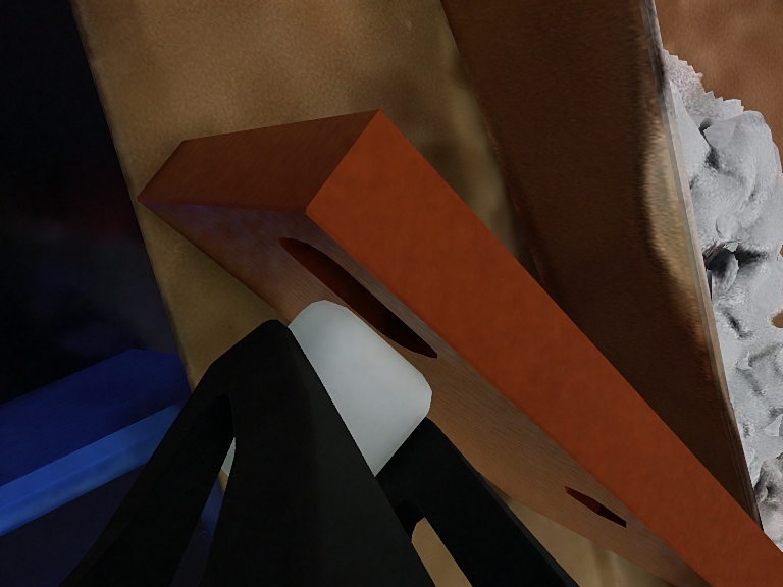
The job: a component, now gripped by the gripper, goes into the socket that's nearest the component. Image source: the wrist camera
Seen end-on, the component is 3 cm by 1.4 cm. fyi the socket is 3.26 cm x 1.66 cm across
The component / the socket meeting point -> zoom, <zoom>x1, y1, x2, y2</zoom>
<zoom>240, 80, 650, 490</zoom>
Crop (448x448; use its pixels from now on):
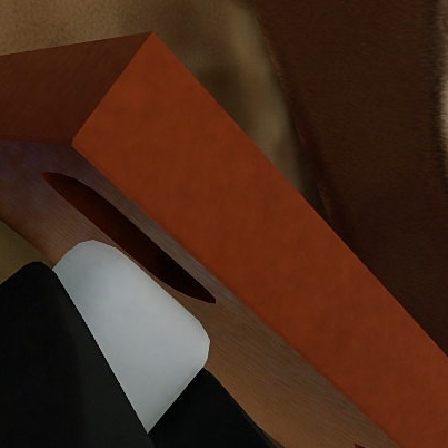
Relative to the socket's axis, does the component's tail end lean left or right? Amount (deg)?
6° left
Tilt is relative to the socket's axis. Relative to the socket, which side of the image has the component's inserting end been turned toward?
Right
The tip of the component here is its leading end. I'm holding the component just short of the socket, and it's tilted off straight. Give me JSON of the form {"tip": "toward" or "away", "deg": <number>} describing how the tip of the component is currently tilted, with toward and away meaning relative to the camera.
{"tip": "toward", "deg": 9}
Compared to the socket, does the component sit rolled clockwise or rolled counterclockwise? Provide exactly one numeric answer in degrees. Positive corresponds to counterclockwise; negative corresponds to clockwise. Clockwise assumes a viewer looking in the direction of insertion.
-16
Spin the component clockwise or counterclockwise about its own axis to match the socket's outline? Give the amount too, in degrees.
16° counterclockwise
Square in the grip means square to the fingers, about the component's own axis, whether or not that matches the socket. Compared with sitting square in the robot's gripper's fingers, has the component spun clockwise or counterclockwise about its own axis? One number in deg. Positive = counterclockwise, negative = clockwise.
-17
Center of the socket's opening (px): x=131, y=240
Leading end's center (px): x=159, y=286
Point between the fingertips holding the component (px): x=95, y=343
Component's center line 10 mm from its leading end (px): x=115, y=338
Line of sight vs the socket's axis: 78°
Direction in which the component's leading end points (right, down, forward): [0.65, -0.76, 0.08]
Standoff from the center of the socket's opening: 3 mm
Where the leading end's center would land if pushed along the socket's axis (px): x=172, y=268
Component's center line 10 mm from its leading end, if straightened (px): x=121, y=343
